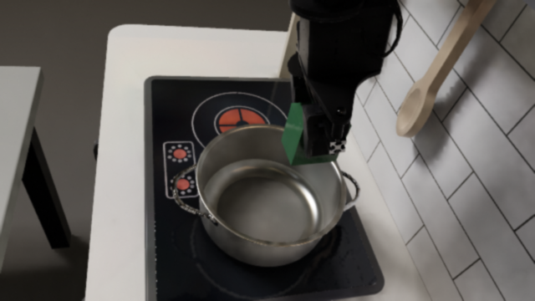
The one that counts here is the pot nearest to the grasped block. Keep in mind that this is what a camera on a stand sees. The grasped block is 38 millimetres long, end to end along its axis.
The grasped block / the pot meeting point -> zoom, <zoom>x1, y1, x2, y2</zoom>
<zoom>150, 1, 450, 301</zoom>
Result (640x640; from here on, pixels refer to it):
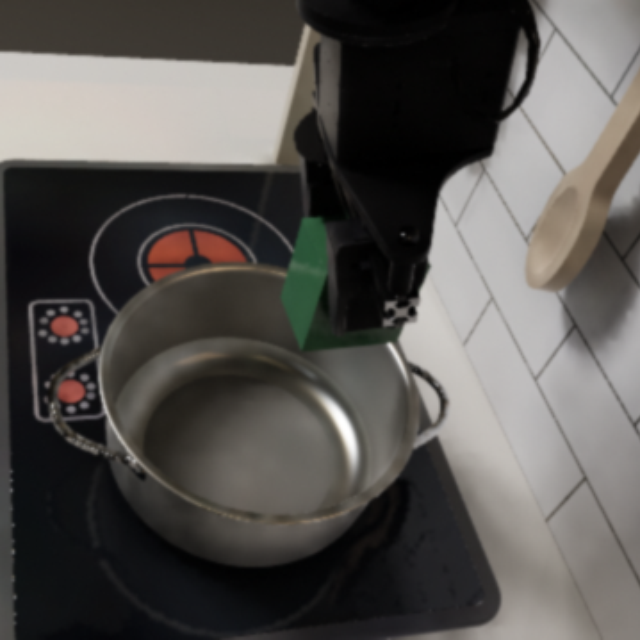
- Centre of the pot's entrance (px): (263, 376)
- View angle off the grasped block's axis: 45.5 degrees
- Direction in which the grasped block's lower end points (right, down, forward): [-0.17, 0.67, 0.72]
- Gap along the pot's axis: 28.7 mm
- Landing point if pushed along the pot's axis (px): (318, 369)

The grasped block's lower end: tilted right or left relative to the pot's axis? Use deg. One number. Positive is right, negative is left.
1.1

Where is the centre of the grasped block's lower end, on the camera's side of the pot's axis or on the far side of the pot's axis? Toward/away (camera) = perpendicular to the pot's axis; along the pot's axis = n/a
Far side

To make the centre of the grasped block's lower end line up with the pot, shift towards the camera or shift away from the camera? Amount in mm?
12.5 mm towards

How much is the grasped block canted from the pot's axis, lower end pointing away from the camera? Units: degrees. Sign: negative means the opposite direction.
-0.5

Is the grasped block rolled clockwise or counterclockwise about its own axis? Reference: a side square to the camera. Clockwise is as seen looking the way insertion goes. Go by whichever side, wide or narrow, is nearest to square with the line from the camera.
Counterclockwise
